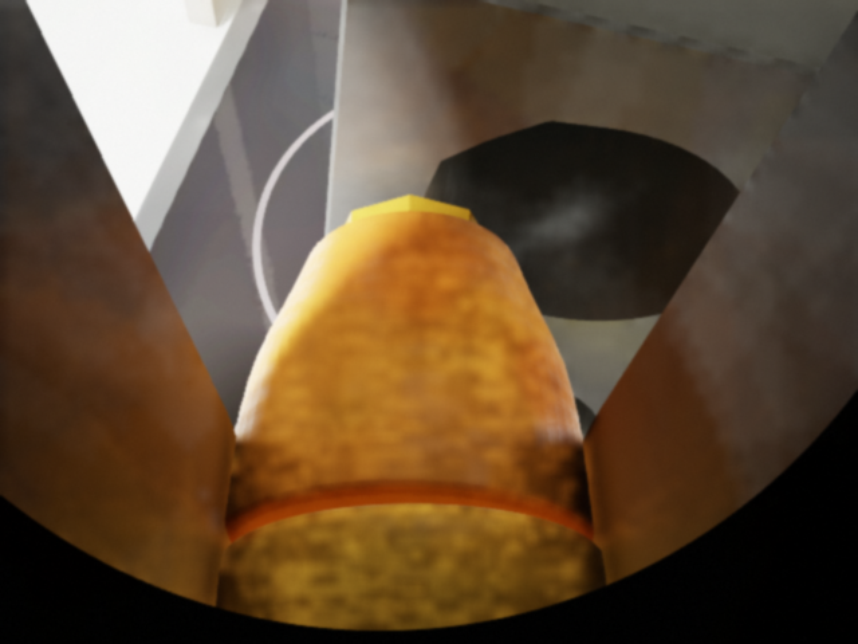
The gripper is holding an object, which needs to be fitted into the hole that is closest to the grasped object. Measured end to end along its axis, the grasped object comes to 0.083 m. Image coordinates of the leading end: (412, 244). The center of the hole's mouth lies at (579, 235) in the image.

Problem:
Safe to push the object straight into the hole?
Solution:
Not yet. Tilt the object's tail end 9° to the left and 3° further from the camera, pivoting on its leading end. Shift the object 19.5 mm to the right and 2.9 mm nearer to the camera. Then push it straight in.
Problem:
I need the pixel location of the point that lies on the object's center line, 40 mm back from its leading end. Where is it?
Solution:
(404, 575)
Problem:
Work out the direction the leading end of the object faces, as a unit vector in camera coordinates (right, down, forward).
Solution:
[0.01, -0.85, 0.53]
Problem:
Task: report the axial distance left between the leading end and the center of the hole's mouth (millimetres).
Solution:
2.7 mm
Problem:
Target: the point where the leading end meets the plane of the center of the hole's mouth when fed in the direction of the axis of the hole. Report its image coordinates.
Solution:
(415, 225)
